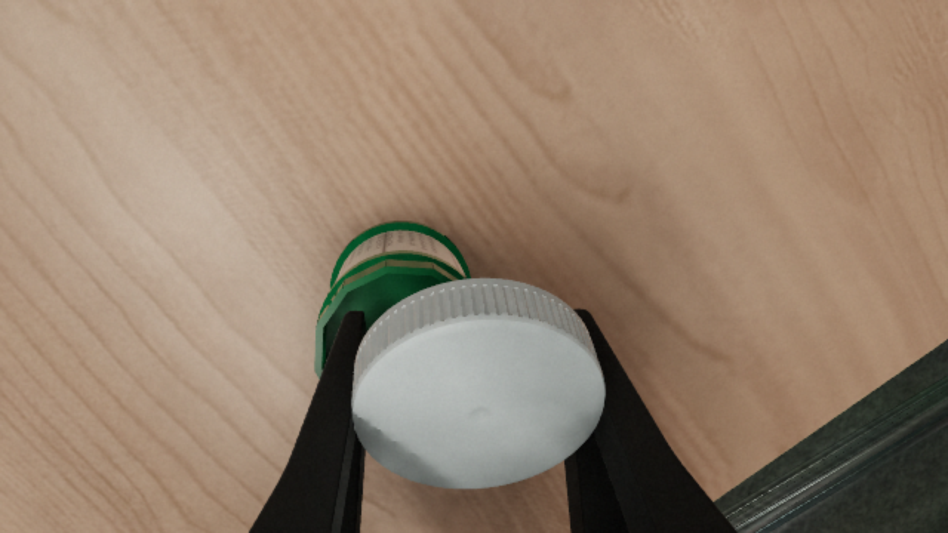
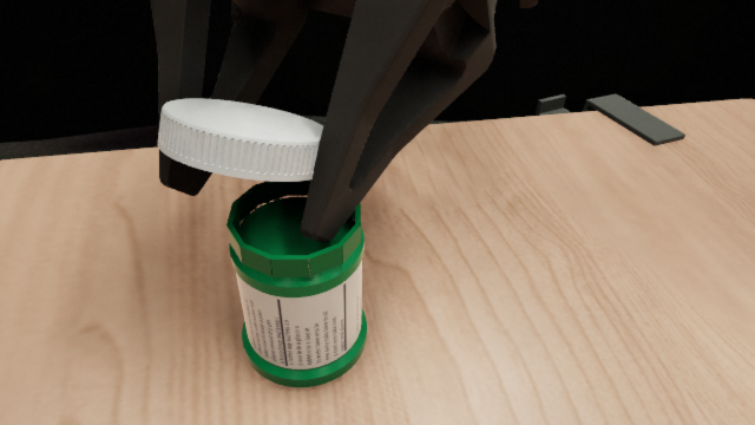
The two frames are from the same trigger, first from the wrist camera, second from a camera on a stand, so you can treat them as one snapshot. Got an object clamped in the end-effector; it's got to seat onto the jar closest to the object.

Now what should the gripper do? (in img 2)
Swing the object's tail end 15° left and 18° closer to the camera, pivoting on its leading end. Shift the object 10.8 mm right and 5.7 mm closer to the camera. Then guide it straight on.
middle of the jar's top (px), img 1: (404, 352)
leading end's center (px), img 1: (475, 373)
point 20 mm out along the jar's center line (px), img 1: (405, 396)
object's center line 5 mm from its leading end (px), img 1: (478, 395)
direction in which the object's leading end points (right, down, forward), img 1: [-0.09, -0.58, 0.81]
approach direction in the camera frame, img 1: [-0.13, -0.21, 0.97]
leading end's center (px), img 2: (245, 154)
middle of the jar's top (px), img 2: (295, 213)
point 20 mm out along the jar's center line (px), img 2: (290, 149)
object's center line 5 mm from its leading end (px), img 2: (248, 134)
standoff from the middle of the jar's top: 16.0 mm
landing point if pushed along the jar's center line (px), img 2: (253, 204)
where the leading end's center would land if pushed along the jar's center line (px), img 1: (464, 341)

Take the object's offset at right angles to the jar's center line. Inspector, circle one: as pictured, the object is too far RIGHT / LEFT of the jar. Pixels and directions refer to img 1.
Right

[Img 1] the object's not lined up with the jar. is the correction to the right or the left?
to the left

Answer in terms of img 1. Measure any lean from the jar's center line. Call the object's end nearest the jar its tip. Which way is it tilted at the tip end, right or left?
right
